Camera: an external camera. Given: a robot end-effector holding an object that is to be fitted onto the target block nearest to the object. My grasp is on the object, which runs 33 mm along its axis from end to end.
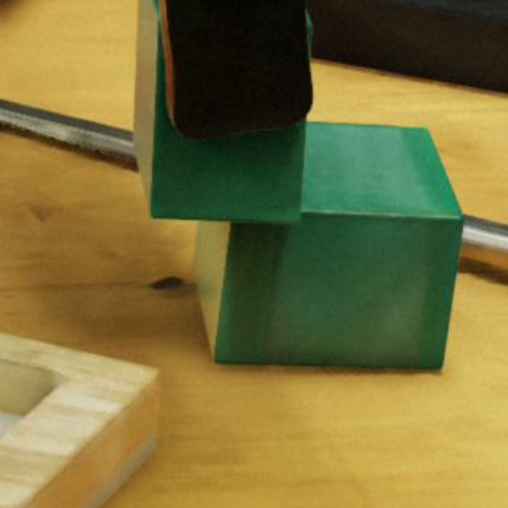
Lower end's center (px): [214, 184]
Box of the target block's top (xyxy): [208, 114, 467, 215]
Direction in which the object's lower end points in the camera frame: [-0.12, 0.92, 0.37]

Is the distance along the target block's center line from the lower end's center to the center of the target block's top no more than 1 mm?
Yes
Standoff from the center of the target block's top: 0.4 mm
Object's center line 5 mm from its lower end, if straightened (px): [216, 155]

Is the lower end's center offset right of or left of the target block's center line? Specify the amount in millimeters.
Left, 18.8 mm

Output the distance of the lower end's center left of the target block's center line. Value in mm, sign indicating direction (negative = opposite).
18.8

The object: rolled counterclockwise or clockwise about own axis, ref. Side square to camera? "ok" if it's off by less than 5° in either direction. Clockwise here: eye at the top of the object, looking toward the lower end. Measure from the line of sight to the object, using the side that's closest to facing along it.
Counterclockwise

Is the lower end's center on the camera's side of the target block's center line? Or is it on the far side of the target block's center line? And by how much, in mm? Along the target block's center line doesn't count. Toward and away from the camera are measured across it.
Camera's side, 14.9 mm

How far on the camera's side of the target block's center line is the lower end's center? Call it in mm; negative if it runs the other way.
14.9
